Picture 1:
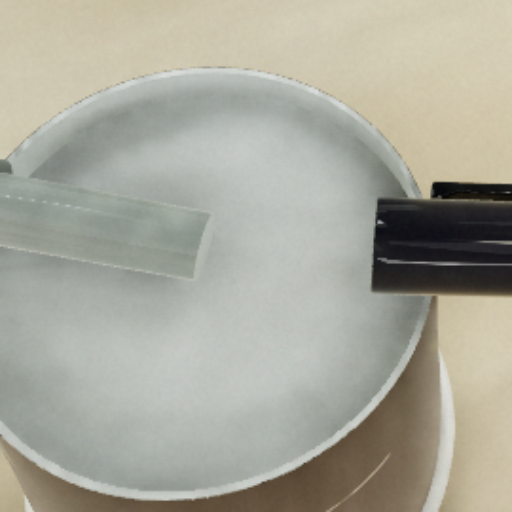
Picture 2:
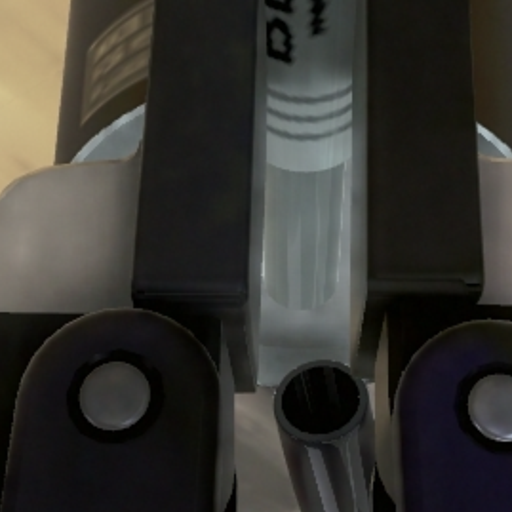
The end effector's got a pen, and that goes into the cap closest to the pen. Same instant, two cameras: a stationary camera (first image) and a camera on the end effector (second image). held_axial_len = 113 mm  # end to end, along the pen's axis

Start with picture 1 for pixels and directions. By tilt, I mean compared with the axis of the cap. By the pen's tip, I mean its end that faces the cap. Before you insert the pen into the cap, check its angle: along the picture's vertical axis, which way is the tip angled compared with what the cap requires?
Down

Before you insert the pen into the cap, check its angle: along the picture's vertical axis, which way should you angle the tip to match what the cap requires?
Up

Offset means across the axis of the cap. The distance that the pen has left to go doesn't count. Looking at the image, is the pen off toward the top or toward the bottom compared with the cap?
It's off toward the bottom of the image.

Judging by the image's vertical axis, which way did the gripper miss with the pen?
Down

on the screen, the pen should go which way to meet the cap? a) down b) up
b

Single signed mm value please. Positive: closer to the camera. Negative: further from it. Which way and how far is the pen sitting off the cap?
-2.7
